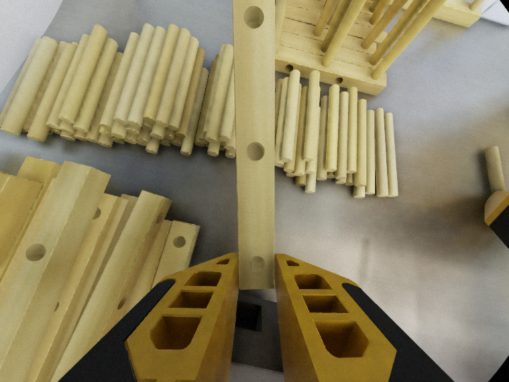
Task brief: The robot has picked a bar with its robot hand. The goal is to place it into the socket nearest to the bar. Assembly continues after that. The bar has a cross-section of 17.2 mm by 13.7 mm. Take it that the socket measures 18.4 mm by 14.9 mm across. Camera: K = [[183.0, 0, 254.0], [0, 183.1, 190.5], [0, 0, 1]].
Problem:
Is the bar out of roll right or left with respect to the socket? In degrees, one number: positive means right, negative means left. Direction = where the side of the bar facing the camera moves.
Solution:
+2
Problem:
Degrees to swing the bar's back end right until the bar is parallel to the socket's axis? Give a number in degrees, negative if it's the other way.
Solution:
+17
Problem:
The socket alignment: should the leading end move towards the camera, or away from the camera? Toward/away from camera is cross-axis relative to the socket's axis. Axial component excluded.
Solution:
Towards
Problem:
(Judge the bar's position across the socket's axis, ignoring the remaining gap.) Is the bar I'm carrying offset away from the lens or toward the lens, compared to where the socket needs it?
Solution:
It's offset away from the lens.
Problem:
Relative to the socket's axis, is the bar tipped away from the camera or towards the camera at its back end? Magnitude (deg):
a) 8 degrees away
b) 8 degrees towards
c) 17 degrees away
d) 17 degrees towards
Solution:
a
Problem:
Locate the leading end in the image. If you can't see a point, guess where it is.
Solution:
[256, 281]
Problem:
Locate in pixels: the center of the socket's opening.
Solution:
[245, 314]
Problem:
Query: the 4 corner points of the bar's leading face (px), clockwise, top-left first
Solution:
[240, 273], [271, 273], [274, 289], [239, 290]
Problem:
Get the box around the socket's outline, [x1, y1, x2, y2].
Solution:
[226, 299, 261, 332]
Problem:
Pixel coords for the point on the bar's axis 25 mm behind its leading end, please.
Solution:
[255, 235]
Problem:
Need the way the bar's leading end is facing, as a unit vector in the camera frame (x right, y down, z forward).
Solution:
[0.01, 0.99, 0.13]
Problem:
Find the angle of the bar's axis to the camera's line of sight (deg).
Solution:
56
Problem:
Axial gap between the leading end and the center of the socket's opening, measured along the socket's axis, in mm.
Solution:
21.7 mm
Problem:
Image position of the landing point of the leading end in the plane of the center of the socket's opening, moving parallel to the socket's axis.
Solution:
[246, 310]
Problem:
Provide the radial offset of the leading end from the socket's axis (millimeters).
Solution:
2.7
